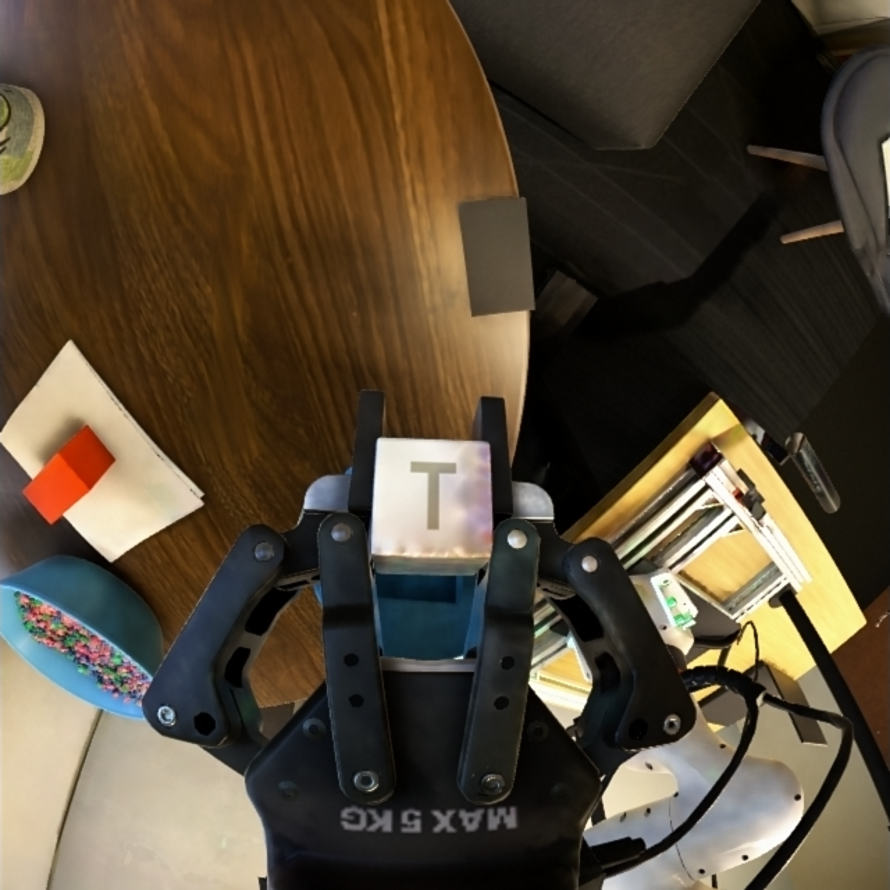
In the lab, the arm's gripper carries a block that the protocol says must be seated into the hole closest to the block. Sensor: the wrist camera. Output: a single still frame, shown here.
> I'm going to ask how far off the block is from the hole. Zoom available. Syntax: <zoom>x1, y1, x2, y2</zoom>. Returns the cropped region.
<zoom>340, 410, 550, 620</zoom>
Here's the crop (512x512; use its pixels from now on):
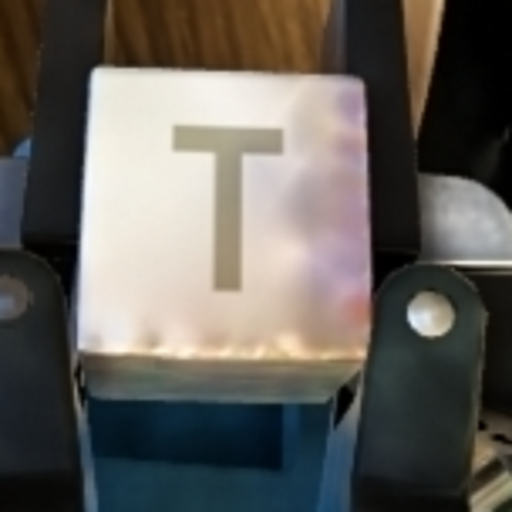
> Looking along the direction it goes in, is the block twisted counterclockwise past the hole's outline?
Yes.
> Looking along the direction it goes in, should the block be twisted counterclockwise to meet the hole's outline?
No.
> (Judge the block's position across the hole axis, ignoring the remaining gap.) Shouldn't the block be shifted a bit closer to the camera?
Yes
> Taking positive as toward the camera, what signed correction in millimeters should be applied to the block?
+2 mm
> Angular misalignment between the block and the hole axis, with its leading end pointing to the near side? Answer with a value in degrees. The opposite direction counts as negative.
-10
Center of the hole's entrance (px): (191, 355)
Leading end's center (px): (210, 281)
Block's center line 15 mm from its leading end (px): (216, 249)
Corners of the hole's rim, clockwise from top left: (94, 244), (300, 263), (297, 471), (73, 454)
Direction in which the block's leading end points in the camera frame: [-0.08, 0.41, 0.91]
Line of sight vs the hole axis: 21 degrees
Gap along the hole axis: 2.1 cm
